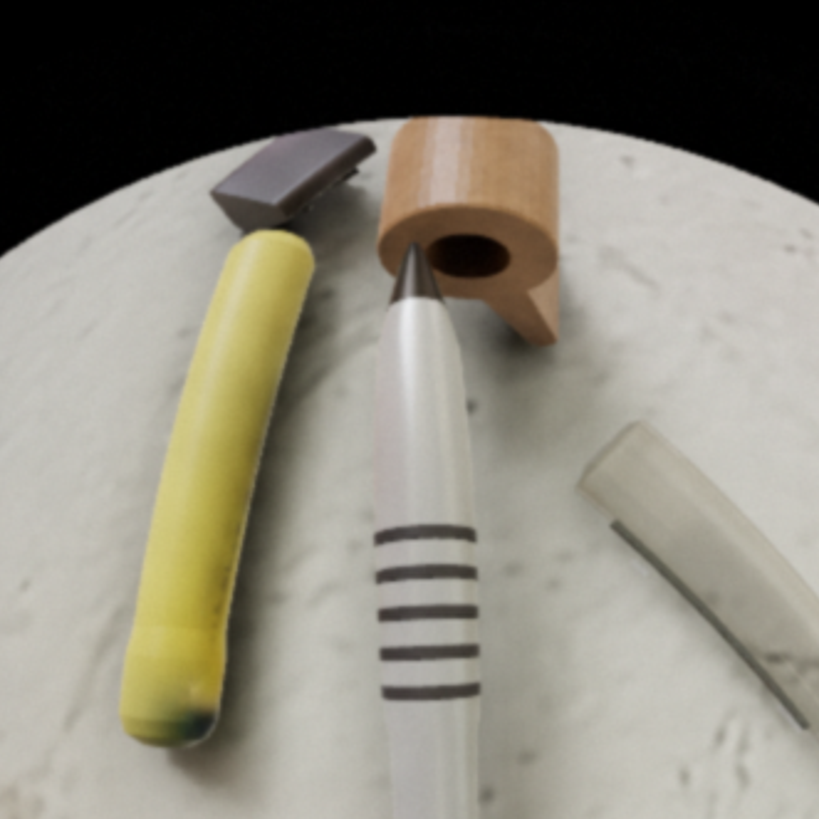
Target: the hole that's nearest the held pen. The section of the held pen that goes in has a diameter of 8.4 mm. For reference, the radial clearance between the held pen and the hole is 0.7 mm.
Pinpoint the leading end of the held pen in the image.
[414, 242]

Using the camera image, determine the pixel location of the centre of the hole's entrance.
[467, 257]

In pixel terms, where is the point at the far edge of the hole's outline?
[464, 278]

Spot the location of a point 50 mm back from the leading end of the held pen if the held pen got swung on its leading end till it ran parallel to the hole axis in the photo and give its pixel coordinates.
[383, 660]

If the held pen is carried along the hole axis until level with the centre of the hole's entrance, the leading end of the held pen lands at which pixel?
[415, 232]

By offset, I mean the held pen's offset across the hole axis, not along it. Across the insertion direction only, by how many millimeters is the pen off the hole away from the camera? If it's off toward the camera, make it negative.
-4.6 mm

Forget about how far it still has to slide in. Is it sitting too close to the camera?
Yes

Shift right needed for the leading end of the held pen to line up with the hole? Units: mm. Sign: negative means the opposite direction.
6.0

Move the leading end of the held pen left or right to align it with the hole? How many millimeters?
right, 6.0 mm

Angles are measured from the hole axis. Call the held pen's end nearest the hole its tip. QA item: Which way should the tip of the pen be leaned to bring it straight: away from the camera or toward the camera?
The tip should be leaned 5° away from the camera.

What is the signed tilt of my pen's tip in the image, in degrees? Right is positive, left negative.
-5°
